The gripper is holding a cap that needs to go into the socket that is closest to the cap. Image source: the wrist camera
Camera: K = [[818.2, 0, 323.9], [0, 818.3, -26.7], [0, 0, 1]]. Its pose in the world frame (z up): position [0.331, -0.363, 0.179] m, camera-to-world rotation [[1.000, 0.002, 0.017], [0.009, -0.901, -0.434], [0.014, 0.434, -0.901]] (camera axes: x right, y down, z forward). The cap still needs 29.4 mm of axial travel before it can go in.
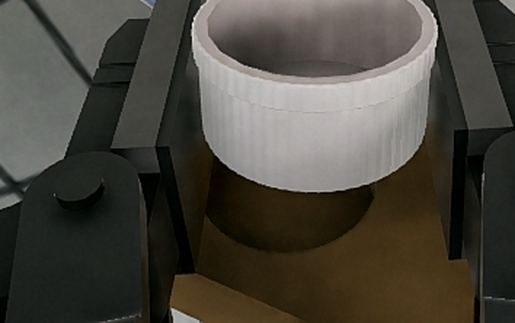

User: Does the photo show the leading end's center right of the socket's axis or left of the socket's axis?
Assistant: Right
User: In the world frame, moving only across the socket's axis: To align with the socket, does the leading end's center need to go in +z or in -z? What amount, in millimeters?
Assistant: -z, 14.2 mm
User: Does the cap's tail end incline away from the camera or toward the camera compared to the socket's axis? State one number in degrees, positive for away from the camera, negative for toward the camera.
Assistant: 13.6
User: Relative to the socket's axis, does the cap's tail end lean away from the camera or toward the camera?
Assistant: Away
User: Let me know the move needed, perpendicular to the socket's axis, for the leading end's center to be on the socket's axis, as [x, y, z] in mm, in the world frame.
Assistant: [-4.7, 3.2, -14.2]
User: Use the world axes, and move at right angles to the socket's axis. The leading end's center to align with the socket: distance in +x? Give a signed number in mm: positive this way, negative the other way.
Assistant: -4.7
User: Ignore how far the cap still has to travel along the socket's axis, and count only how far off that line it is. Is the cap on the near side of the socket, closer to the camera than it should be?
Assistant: Yes
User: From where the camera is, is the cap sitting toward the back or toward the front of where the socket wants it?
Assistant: front
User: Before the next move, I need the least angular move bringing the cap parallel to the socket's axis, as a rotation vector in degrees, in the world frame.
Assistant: [14, 0, 0]
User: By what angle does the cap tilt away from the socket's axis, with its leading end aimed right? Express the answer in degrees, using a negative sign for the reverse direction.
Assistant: -0.3
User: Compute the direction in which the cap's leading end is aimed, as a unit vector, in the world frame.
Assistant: [0.00, -1.00, 0.01]
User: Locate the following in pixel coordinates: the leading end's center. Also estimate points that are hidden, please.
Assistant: (314, 123)
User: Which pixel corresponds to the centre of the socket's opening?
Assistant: (286, 172)
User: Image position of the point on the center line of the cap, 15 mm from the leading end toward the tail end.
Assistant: (314, 29)
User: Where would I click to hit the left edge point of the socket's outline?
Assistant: (195, 173)
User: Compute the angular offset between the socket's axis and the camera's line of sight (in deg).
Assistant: 37.9 deg
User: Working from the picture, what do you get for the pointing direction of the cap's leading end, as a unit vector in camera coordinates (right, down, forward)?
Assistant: [-0.01, 0.91, 0.42]
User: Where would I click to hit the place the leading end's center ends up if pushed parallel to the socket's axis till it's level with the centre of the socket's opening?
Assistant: (313, 245)
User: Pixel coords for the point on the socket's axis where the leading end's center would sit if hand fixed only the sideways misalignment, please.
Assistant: (283, 51)
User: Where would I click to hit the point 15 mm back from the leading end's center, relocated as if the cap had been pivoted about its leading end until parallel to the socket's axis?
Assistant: (314, 46)
